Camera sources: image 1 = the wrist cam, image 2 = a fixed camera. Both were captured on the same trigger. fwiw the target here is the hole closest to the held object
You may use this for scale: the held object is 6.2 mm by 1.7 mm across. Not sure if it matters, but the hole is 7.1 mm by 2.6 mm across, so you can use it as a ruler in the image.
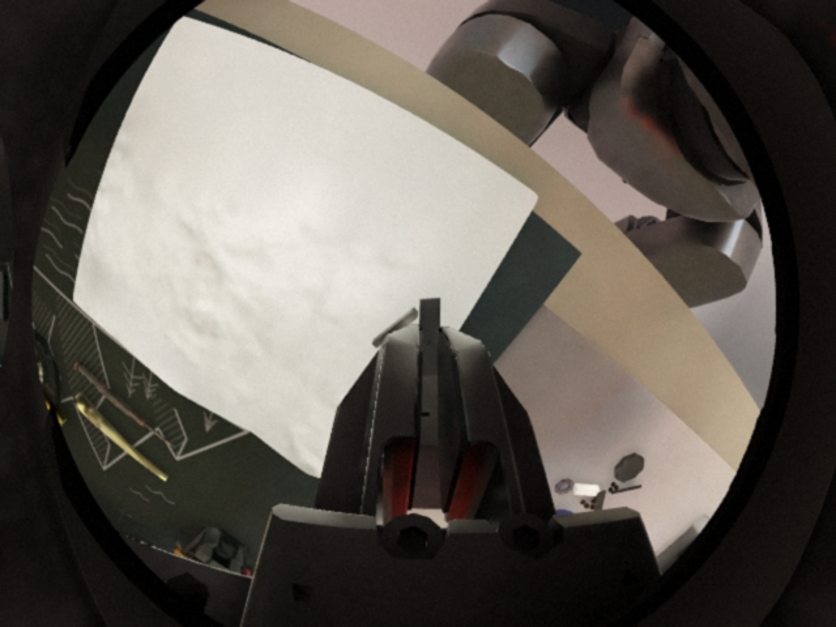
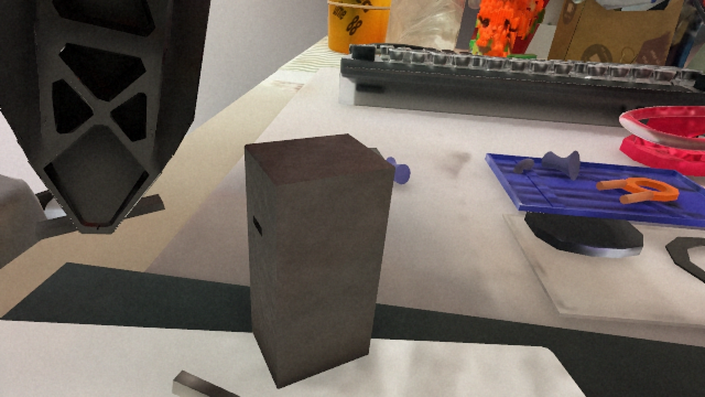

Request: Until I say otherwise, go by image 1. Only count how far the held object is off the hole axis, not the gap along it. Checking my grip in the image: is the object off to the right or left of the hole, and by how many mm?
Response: Right, 2.7 mm
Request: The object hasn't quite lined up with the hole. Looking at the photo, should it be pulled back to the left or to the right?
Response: It should be pulled back to the left.
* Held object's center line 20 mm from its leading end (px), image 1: [429, 310]
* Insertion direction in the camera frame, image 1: [-0.02, 0.95, 0.30]
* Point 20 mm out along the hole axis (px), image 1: [420, 362]
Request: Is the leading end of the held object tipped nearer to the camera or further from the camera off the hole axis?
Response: Nearer
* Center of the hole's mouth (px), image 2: [257, 225]
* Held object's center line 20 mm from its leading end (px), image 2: [57, 226]
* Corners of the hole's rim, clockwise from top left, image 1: [409, 411], [429, 412], [429, 416], [409, 416]
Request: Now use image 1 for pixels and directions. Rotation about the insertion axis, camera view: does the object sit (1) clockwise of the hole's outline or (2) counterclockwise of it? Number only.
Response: 2
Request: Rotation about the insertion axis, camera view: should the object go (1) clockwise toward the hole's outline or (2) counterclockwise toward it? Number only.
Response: 1
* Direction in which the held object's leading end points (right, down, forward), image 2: [0.87, -0.26, 0.43]
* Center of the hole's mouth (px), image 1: [419, 414]
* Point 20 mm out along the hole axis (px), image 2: [171, 242]
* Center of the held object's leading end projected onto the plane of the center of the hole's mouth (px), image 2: [252, 187]
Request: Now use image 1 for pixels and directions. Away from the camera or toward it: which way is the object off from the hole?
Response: toward
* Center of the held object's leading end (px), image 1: [428, 375]
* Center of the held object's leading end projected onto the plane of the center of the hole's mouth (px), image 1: [426, 430]
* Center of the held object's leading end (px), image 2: [162, 201]
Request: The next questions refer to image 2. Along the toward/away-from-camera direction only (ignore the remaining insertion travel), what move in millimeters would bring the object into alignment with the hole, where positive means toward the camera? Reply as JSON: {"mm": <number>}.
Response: {"mm": -2.5}
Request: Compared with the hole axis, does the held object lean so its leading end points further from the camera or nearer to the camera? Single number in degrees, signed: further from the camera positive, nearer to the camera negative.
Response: -1
